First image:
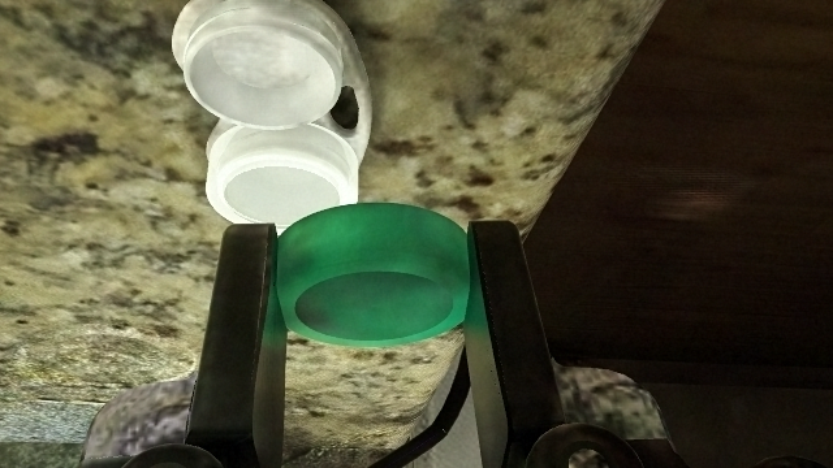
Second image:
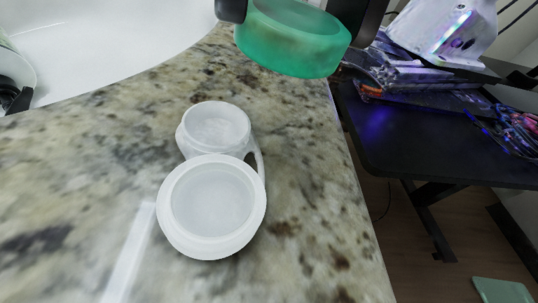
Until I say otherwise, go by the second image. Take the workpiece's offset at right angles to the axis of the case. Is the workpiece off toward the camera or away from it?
away
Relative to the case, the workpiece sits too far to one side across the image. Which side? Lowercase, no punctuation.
right
